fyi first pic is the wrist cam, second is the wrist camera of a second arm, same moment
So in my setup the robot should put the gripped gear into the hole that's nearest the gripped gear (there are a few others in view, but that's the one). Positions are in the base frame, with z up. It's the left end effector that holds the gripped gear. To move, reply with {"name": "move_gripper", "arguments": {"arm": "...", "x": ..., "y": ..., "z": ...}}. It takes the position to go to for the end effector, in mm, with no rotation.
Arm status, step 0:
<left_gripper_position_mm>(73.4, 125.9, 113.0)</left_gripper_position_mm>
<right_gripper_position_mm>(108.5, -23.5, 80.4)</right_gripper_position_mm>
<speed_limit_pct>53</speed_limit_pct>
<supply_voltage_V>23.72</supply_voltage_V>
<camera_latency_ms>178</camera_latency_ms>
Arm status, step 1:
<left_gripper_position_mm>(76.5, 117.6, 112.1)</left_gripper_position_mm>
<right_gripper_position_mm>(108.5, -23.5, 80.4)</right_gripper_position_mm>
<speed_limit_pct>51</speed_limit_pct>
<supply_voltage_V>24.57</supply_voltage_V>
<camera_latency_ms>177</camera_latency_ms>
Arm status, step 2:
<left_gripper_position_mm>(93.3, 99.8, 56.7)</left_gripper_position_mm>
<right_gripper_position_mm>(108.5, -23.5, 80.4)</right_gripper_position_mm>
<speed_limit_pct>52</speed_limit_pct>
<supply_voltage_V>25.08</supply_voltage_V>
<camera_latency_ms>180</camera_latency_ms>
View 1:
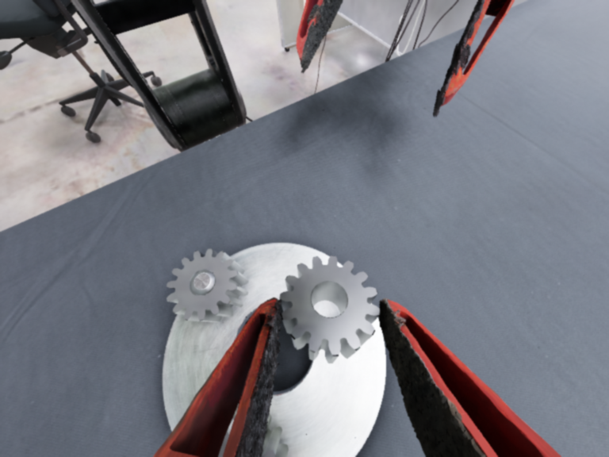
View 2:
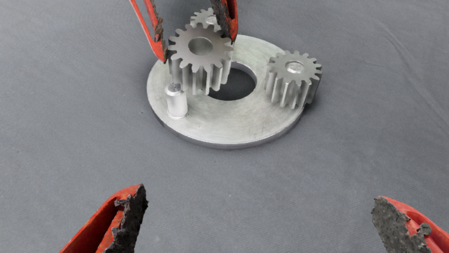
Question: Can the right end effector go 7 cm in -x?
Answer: {"name": "move_gripper", "arguments": {"arm": "right", "x": 38.5, "y": -23.5, "z": 80.4}}

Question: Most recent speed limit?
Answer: 52%
